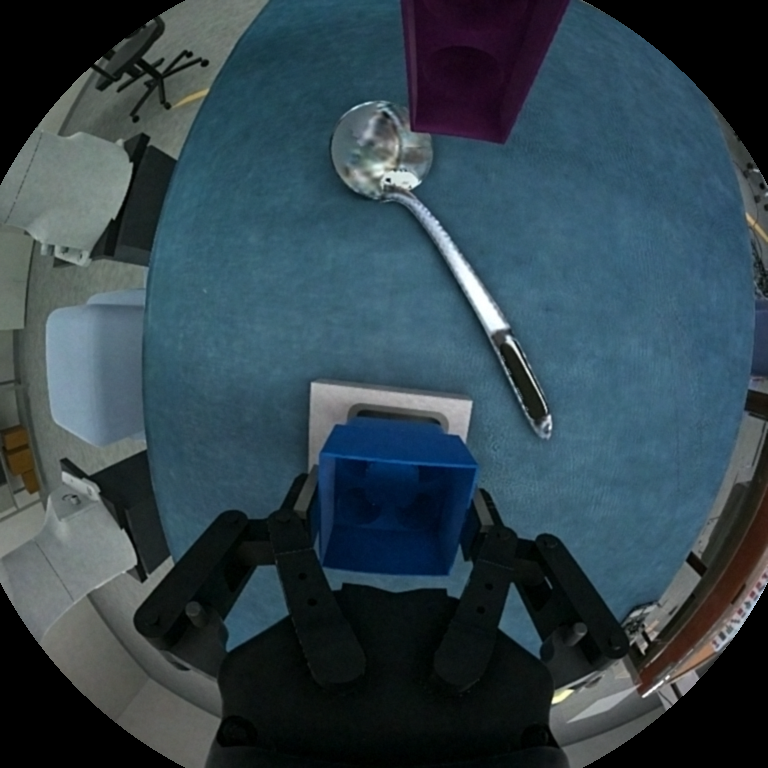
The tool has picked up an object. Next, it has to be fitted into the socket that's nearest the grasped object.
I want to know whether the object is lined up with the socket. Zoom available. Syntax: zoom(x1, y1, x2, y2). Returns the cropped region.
zoom(310, 350, 510, 550)
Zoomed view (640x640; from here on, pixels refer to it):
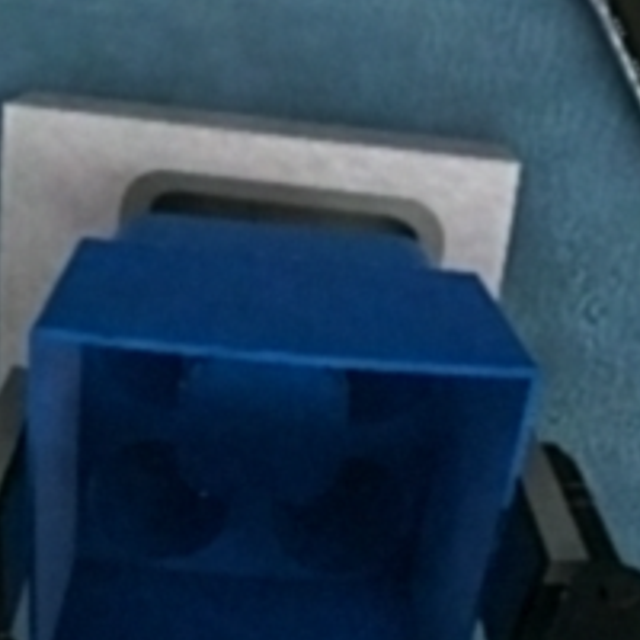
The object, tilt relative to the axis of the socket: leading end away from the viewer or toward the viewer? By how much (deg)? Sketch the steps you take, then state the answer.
If it were straight, the object would be seen about 25° from end-on
It's seen about 26° from end-on
Its tail end leans 26 - 25 = 1° away from the viewer, so its leading end points toward the viewer
Answer: 1° toward
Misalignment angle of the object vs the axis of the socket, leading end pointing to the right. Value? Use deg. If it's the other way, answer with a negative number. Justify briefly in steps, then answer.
Leading end at (259,374)
50 mm back along its center line: (262,532)
If it were straight, that would be at (226,524)
The difference has a component of 37.0 px to the right
At about 7.3 px/mm, that's 37.0 / 7.3 = 5.1 mm
Its tail end leans asin(5.1 / 50) = 6° that way, so its leading end points to the left
Answer: -6
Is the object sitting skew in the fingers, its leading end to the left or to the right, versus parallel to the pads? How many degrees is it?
0°
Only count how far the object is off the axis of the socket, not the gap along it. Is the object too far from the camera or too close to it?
Too close to the camera, by 5.3 mm.
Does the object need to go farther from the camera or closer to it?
Farther from the camera, by 5.3 mm.
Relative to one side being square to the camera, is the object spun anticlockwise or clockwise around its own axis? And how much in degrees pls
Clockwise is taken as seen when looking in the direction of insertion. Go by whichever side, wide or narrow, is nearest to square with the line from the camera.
7° clockwise
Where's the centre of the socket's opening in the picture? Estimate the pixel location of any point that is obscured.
(268,337)
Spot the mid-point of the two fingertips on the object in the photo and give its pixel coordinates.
(264,446)
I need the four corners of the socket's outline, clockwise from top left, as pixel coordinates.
(140,185), (428,219), (386,472), (123,437)
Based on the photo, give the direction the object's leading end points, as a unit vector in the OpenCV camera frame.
[0.01, -0.18, 0.98]
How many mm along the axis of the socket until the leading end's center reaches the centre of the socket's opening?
30.8 mm
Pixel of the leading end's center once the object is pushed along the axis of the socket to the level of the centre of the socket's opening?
(272,315)
